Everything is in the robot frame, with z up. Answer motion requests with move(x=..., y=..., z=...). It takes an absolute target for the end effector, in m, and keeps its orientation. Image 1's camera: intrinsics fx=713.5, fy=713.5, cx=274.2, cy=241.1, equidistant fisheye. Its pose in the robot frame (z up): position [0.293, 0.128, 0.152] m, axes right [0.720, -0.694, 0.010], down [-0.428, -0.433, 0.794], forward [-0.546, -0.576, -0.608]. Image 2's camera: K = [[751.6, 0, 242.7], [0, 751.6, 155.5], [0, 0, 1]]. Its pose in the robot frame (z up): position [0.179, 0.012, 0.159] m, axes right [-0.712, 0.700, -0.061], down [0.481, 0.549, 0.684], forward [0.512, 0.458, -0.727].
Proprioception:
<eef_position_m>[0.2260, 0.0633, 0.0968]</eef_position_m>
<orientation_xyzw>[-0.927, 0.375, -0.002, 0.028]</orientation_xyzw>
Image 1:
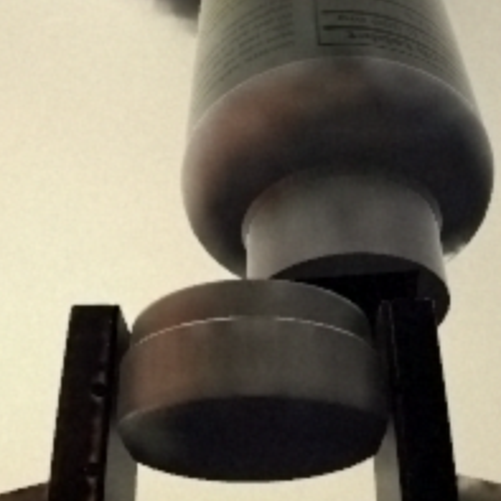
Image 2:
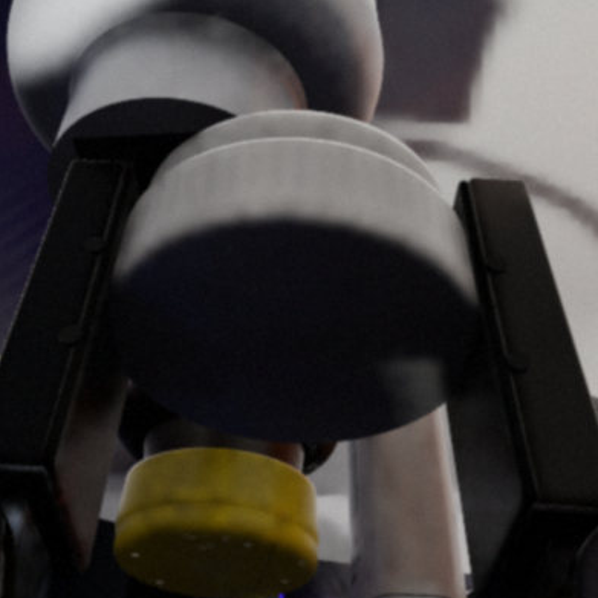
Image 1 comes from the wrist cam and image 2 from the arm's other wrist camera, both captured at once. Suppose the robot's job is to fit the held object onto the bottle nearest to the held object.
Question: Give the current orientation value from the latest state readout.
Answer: [-0.927, 0.375, -0.002, 0.028]
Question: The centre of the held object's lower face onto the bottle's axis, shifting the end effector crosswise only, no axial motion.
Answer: move(x=0.2369, y=0.0526, z=0.0968)
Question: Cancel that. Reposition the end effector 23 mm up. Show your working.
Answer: Now at [0.2260, 0.0633, 0.0968]
Move by [0.0000, 0.0000, 0.0230]
x: 0.2260 + 0.0000 = 0.2260
y: 0.0633 + 0.0000 = 0.0633
z: 0.0968 + 0.0230 = 0.1198
Answer: move(x=0.2260, y=0.0633, z=0.1198)
